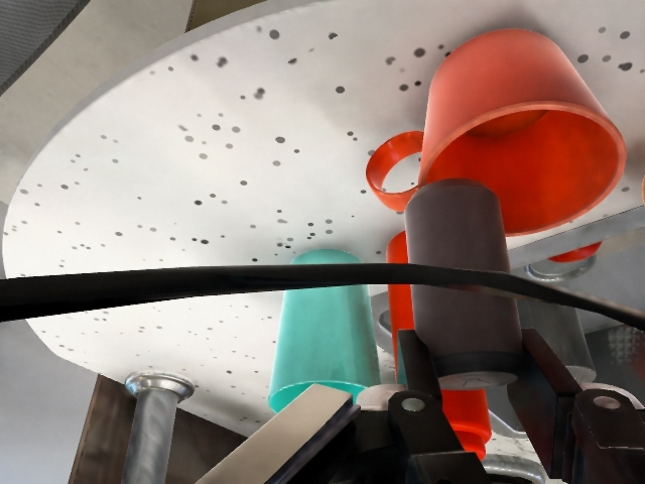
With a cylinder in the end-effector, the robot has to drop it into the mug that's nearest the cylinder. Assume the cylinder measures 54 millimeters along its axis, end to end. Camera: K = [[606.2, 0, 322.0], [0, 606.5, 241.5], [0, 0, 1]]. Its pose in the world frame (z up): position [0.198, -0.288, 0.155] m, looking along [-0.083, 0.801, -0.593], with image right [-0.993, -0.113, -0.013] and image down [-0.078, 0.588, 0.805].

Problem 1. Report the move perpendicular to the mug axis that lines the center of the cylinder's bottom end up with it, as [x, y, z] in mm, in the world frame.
[-18.8, -7.4, 0.0]
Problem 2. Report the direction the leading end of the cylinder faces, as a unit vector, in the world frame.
[0.06, -0.19, -0.98]
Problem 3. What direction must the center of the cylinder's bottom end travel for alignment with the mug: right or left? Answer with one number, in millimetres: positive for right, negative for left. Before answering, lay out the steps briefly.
Leading end at (449, 197), mug at (518, 179)
Gap along the axis ≈ 2.8 mm
Pushed straight in, it lands at (448, 190)
Its miss has a component of 70.9 px left
Scale that way ≈ 3.52 px/mm
Offset = 70.9 / 3.52 = 20.1 mm
Answer: 20.1
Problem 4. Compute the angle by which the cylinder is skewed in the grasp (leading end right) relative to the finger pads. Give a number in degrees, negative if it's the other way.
-1
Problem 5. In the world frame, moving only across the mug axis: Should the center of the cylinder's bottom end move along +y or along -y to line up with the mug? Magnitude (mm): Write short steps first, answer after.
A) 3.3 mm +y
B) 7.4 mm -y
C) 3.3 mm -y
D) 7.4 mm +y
Move right ≈ 20.2 mm, along [-0.90, -0.43, 0.00]
Move to the far side ≈ 1.4 mm, along [-0.43, 0.90, 0.00]
y: 20.2 × -0.43 + 1.4 × 0.9 = -7.4 mm
Answer: B
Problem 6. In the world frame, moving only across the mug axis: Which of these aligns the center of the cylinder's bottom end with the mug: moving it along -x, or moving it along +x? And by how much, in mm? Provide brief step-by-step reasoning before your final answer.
Move right ≈ 20.2 mm, along [-0.90, -0.43, 0.00]
Move to the far side ≈ 1.4 mm, along [-0.43, 0.90, 0.00]
x: 20.2 × -0.9 + 1.4 × -0.43 = -18.8 mm
Answer: -x, 18.8 mm
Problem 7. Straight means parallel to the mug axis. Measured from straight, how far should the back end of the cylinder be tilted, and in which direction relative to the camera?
11°, toward the camera
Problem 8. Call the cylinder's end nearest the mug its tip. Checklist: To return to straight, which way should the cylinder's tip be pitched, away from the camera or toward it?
The tip should be pitched 11° away from the camera.
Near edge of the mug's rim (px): (510, 112)
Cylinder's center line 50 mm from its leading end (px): (471, 365)
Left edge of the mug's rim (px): (427, 198)
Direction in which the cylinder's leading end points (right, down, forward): [-0.02, -0.90, 0.43]
